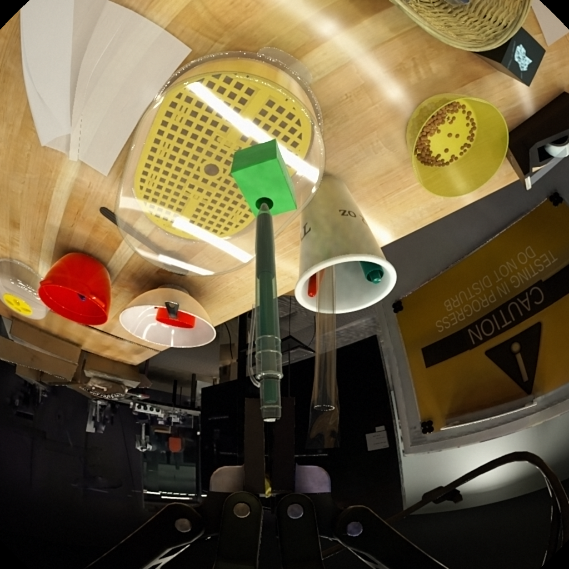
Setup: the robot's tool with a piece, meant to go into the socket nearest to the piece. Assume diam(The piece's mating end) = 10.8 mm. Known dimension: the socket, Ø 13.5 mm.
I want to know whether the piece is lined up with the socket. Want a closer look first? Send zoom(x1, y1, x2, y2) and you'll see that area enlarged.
zoom(200, 170, 310, 280)
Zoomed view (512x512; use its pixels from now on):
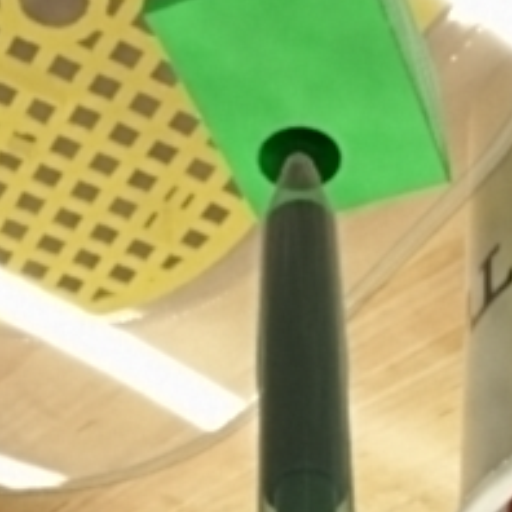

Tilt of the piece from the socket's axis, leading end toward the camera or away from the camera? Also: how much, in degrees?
away, 7°

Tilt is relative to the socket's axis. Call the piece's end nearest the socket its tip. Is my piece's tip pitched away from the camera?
Yes.

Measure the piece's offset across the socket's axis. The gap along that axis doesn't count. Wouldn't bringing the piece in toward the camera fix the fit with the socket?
No

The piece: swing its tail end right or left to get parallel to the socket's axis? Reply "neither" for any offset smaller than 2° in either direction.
neither
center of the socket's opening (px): (299, 159)
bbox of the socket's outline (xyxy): [257, 126, 341, 190]
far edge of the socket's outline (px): (299, 191)
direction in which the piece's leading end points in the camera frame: [-0.07, -0.76, 0.65]
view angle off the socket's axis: 39°
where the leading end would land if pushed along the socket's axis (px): (298, 118)
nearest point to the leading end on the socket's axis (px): (299, 199)
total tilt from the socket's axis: 7°
